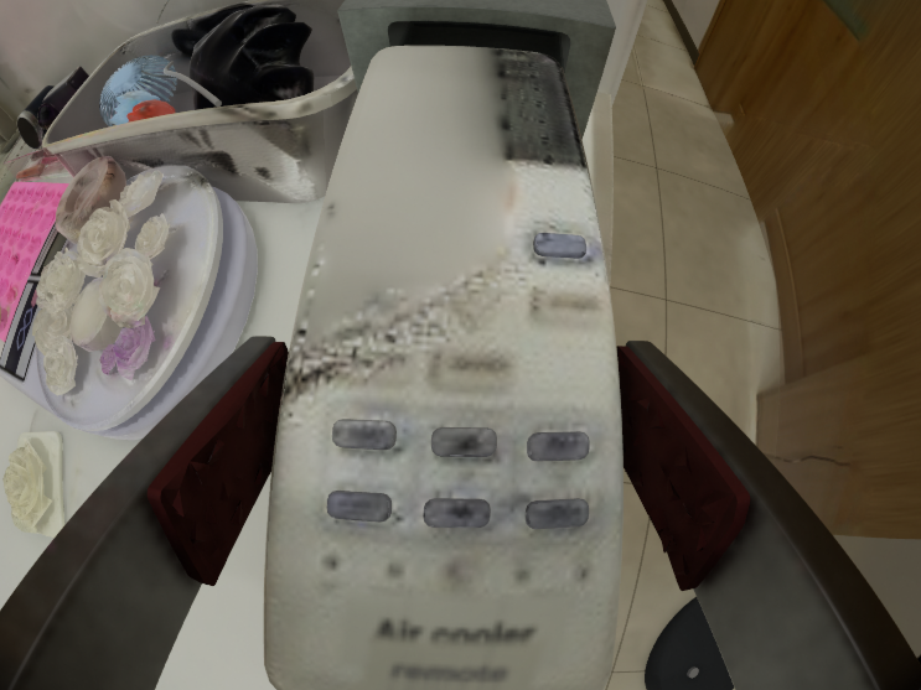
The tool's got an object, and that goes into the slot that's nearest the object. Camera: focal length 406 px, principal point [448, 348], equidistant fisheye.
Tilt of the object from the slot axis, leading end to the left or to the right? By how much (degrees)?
left, 5°
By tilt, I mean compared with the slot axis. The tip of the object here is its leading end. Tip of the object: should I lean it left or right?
Right.
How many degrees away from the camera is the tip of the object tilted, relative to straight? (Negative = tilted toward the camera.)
3°
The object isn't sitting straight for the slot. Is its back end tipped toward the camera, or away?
Toward
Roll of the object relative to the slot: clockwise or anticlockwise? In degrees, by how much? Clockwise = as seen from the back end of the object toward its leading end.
clockwise, 2°
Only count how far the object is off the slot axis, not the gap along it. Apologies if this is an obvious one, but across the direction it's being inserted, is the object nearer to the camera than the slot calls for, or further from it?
further
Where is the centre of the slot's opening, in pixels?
[477, 47]
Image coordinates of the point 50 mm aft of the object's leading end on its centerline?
[462, 183]
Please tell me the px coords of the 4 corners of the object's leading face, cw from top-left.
[384, 44], [550, 51], [542, 92], [389, 85]
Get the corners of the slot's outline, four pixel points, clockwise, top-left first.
[386, 21], [572, 34], [563, 80], [393, 67]
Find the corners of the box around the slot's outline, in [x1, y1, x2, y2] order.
[386, 21, 572, 80]
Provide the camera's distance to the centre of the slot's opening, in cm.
13.7 cm
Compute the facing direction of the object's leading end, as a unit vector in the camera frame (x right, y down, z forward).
[0.05, -0.95, 0.32]
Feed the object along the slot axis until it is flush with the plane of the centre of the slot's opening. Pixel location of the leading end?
[470, 50]
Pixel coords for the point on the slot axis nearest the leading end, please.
[475, 62]
